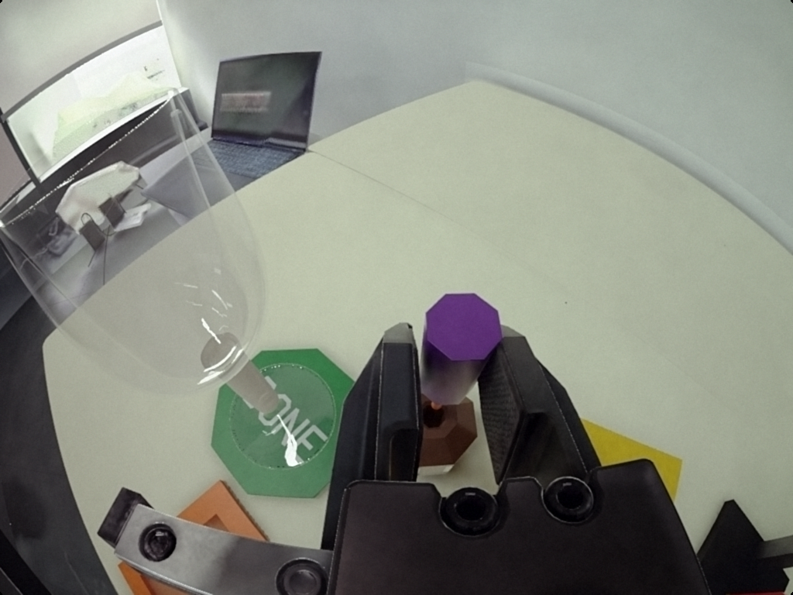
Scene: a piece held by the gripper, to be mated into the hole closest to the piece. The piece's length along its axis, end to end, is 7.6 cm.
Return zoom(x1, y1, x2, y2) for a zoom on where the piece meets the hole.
zoom(370, 370, 470, 470)
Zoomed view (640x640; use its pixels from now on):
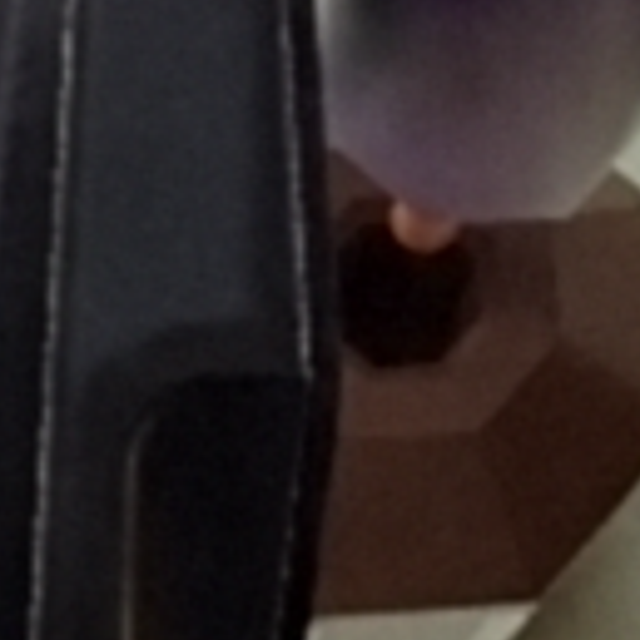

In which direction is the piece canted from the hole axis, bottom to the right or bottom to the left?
Left

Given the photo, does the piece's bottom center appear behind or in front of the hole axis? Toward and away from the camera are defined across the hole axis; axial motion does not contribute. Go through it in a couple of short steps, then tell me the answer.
Bottom at [423, 225], hole at [402, 286]
Gap along the axis ≈ 7.4 mm
Pushed straight in, it lands at [415, 258]
Its miss has a component of 29.8 px away from the viewer
Scale that way ≈ 13.2 px/mm
Offset = 29.8 / 13.2 = 2.3 mm
Answer: Behind

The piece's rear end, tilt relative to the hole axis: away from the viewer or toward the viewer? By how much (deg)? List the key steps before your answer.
If it were straight, the piece would be seen about 19° from end-on
It's seen about 15° from end-on
Its rear end leans 19 - 15 = 4° toward the viewer, so its bottom points away from the viewer
Answer: 4° toward

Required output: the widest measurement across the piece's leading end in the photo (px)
63

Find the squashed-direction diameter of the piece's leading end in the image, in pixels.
60

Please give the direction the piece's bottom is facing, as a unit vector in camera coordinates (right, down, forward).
[0.02, 0.54, 0.84]

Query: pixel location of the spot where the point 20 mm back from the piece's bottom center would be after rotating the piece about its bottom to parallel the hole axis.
[449, 118]
